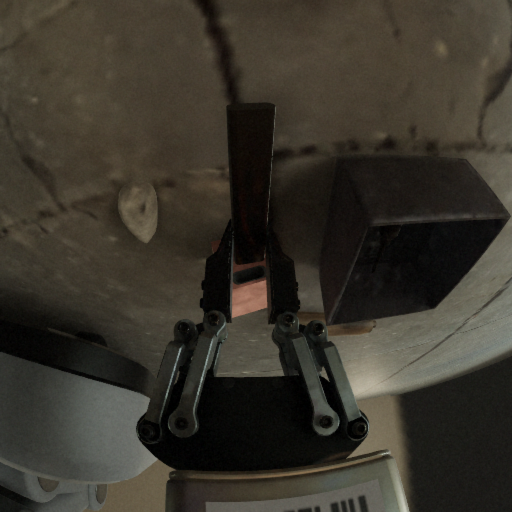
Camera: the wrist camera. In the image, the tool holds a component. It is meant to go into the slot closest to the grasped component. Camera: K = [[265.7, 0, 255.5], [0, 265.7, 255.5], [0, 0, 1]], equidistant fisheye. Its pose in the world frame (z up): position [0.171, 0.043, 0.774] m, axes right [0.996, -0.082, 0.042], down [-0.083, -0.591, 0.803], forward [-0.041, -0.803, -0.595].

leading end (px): (249, 258)
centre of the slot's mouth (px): (249, 274)
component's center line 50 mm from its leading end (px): (250, 199)
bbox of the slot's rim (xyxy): [234, 267, 264, 282]
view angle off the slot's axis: 33 degrees
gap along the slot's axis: 0.013 m
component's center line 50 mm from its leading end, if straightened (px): (248, 200)
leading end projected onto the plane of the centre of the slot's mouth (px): (249, 269)
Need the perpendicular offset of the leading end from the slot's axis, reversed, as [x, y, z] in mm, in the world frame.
[0.0, 0.0, 4.2]
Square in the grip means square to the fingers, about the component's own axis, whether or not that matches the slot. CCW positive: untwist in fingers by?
-11°
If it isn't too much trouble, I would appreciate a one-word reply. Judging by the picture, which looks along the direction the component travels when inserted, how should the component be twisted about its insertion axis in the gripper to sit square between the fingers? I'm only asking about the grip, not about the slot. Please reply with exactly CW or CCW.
CW
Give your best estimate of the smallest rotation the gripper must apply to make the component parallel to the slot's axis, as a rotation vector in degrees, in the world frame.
[1, 0, 1]
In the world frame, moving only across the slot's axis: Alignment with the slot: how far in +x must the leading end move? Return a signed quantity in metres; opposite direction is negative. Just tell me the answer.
0.000
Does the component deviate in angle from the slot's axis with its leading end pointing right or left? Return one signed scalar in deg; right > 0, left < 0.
-1
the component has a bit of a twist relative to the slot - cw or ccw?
cw
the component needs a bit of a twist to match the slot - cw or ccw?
ccw
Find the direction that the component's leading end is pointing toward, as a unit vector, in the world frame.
[-0.11, -0.99, 0.02]
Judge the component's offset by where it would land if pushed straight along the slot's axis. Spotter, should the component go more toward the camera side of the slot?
Yes
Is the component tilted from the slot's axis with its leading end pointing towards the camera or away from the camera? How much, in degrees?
towards, 1 degree
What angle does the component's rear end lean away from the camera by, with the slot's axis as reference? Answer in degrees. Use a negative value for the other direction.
1
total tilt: 1 degree
